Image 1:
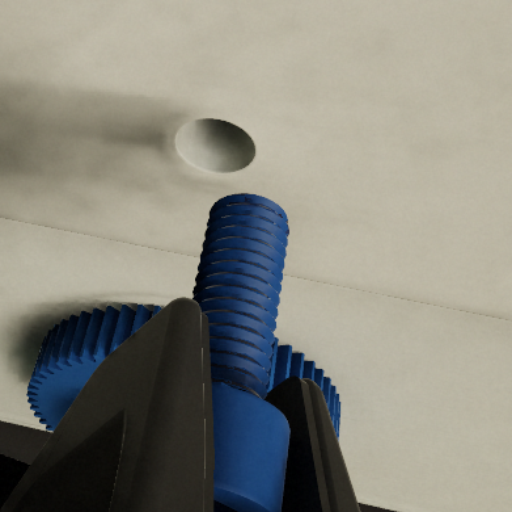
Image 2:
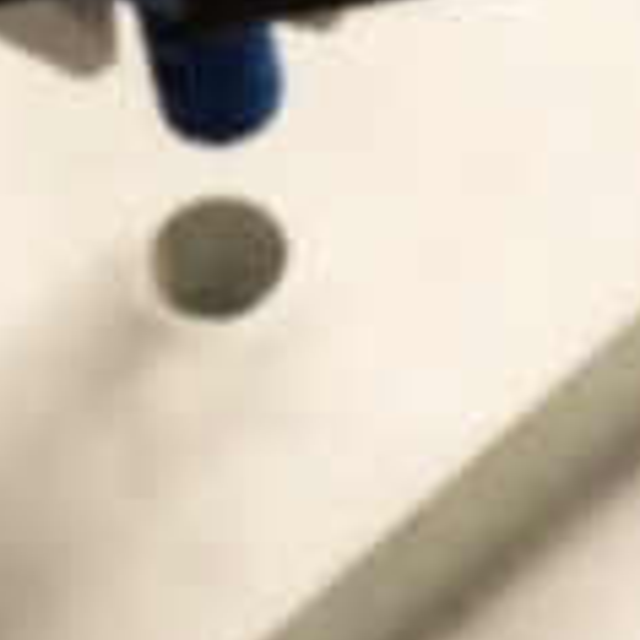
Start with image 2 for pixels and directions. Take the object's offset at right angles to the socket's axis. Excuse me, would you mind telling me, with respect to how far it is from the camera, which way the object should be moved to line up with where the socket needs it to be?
Nearer the camera

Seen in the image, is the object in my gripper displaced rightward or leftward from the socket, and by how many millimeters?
Rightward, 3.0 mm
